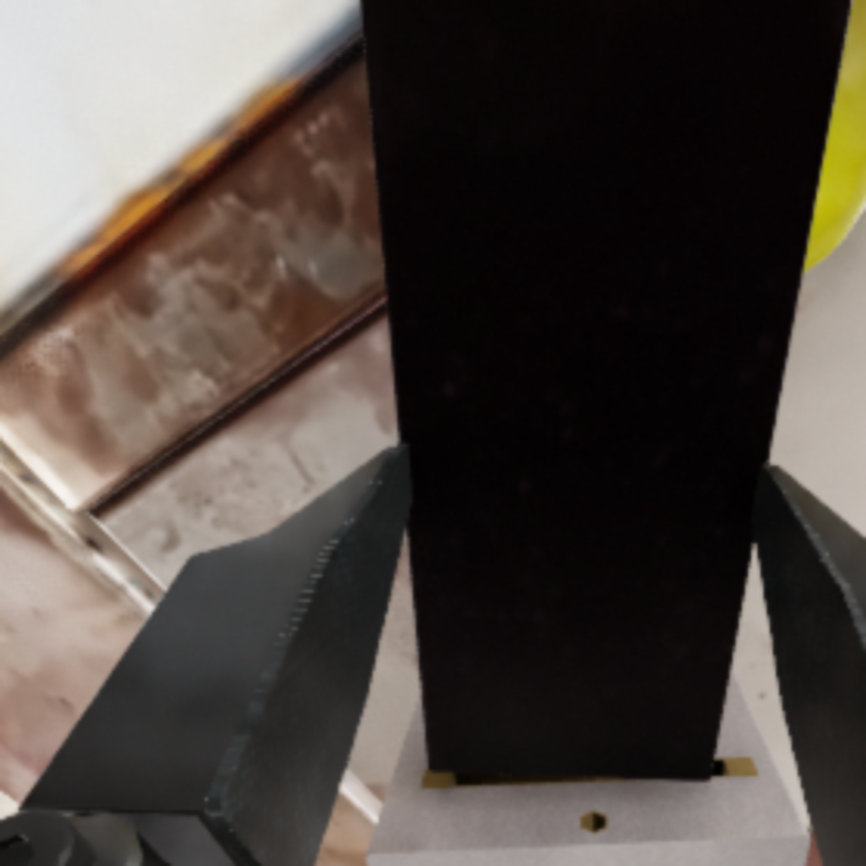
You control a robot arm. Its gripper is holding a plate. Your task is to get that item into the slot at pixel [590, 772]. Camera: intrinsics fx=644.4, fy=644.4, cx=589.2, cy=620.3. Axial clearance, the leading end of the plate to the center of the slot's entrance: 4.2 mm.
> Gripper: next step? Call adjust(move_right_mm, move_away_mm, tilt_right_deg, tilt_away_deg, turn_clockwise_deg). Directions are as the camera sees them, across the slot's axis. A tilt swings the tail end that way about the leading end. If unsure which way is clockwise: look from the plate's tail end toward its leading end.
adjust(3.8, 4.8, -3, 1, -2)
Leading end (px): (570, 772)
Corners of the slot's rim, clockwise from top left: (453, 769), (723, 759), (729, 775), (450, 786)
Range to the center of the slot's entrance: 12.9 cm
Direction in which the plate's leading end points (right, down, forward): [-0.05, 0.88, 0.47]
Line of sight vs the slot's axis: 49°
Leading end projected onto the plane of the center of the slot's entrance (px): (570, 790)
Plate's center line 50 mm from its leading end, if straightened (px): (562, 511)
